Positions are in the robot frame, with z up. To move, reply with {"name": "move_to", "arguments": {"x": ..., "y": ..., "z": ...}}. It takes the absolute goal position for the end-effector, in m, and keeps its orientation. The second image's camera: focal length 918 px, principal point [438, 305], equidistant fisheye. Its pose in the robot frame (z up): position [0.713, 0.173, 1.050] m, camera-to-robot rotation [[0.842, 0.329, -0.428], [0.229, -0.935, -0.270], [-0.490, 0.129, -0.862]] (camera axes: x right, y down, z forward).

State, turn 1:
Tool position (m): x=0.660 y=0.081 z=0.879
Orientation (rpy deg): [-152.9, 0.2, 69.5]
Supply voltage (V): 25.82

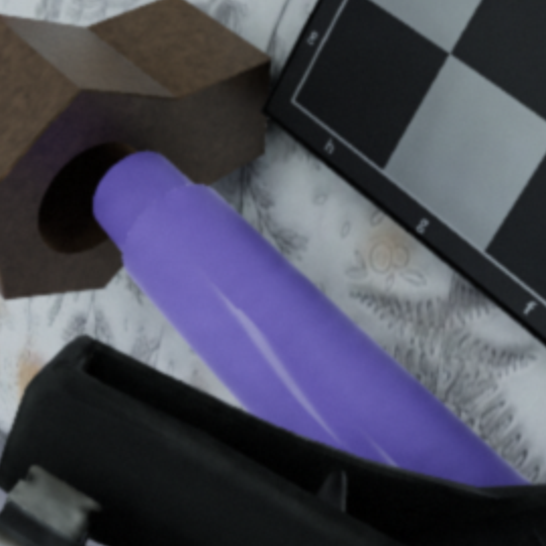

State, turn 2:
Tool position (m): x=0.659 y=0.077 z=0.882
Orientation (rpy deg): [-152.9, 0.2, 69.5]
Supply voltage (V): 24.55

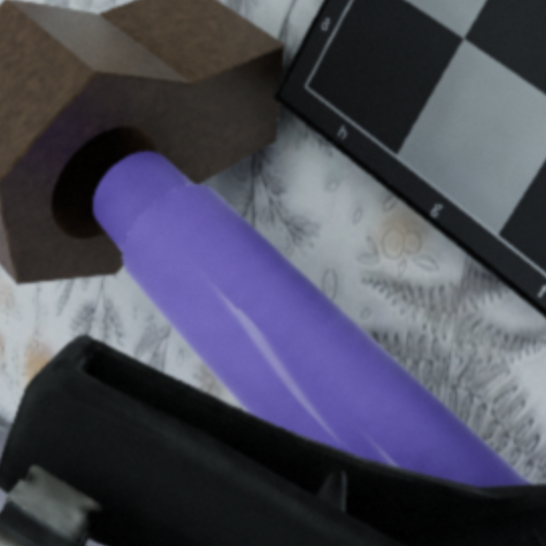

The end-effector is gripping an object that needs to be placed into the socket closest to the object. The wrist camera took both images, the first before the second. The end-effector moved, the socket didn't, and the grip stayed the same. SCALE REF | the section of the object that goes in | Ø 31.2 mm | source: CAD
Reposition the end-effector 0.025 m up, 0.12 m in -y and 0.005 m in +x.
{"name": "move_to", "arguments": {"x": 0.664, "y": -0.043, "z": 0.907}}
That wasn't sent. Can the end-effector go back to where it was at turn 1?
{"name": "move_to", "arguments": {"x": 0.660, "y": 0.081, "z": 0.879}}
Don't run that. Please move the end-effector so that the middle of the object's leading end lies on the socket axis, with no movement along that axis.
{"name": "move_to", "arguments": {"x": 0.658, "y": 0.074, "z": 0.884}}
